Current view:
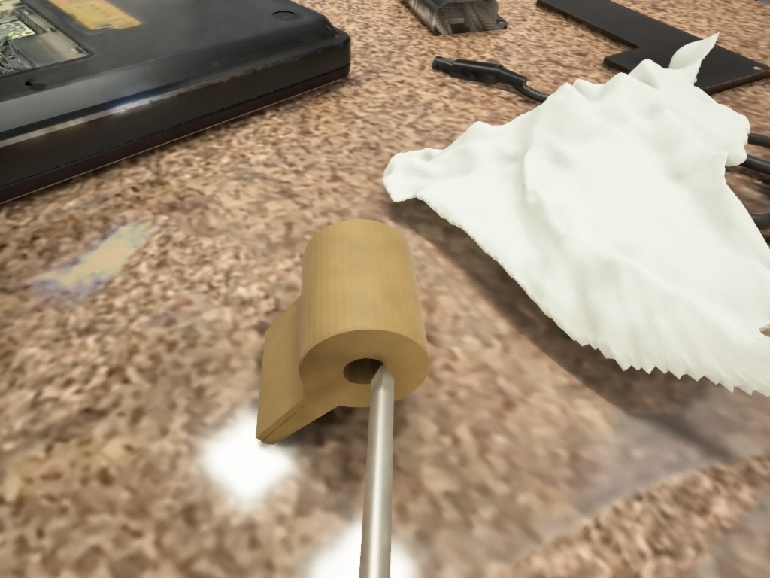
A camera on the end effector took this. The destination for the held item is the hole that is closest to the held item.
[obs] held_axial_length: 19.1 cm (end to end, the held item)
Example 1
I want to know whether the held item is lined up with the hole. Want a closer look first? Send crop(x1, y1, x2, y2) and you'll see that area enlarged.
crop(270, 300, 460, 490)
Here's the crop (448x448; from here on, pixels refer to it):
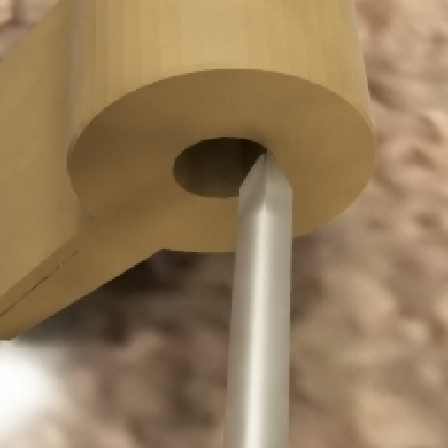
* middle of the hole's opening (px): (224, 168)
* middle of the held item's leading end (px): (267, 155)
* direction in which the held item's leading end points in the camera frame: [0.02, -0.60, 0.80]
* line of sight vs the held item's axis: 45°
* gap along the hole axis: 1.5 mm
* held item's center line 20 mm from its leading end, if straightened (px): (285, 342)
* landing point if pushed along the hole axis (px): (266, 143)
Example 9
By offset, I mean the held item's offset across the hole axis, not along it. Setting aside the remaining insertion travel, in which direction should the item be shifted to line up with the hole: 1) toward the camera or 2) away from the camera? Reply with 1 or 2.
2
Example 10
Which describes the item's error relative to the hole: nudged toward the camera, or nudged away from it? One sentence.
It's nudged toward the camera.
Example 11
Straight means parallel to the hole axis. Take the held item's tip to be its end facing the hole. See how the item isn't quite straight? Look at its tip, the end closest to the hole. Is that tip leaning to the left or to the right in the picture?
Right
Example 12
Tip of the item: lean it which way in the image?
Left
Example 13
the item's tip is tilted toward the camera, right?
no
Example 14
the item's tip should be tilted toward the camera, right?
yes
